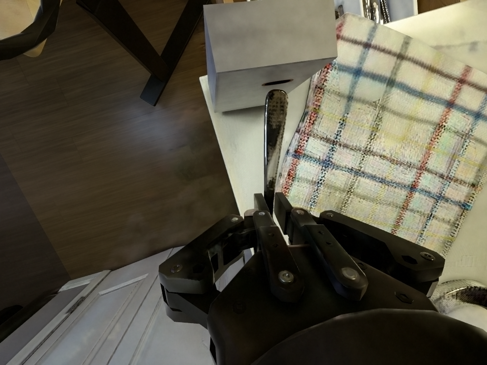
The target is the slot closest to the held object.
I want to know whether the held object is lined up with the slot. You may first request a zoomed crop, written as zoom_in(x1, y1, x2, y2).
zoom_in(230, 50, 360, 180)
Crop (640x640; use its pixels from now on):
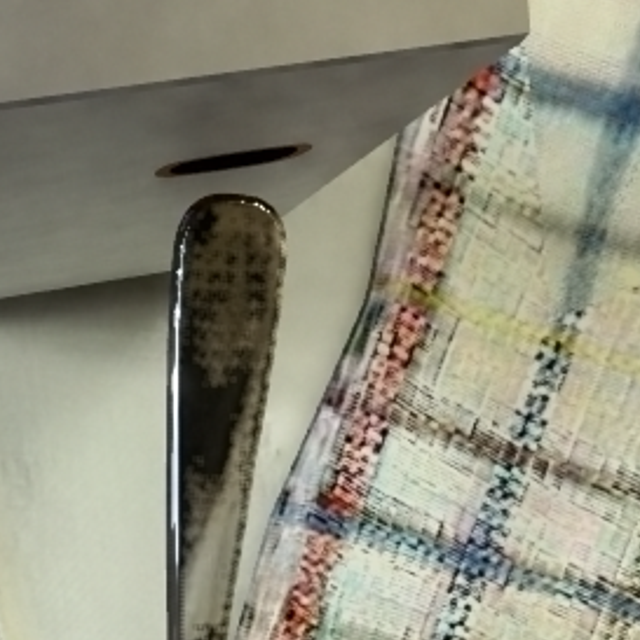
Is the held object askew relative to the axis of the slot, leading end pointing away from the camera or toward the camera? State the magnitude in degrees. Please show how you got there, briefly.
If it were straight, the held object would be seen about 77° from end-on
It's seen about 78° from end-on
Its rear end leans 78 - 77 = 1° away from the camera, so its leading end points toward the camera
=> toward, 1 degree
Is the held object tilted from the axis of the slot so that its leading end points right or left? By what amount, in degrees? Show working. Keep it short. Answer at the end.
Leading end at (235, 193)
50 mm back along its center line: (208, 507)
If it were straight, that would be at (277, 503)
The difference has a component of 68.3 px left
At about 5.91 px/mm, that's 68.3 / 5.91 = 11.6 mm
Its rear end leans asin(11.6 / 50) = 13° that way, so its leading end points right
=> right, 13 degrees
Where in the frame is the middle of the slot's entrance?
(233, 161)
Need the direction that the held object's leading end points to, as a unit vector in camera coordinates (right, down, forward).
[0.05, -0.96, -0.26]
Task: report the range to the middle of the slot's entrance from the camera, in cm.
16.3 cm
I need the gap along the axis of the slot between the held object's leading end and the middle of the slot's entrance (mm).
4.4 mm
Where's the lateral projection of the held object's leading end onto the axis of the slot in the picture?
(237, 190)
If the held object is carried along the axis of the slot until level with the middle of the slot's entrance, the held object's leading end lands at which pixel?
(232, 164)
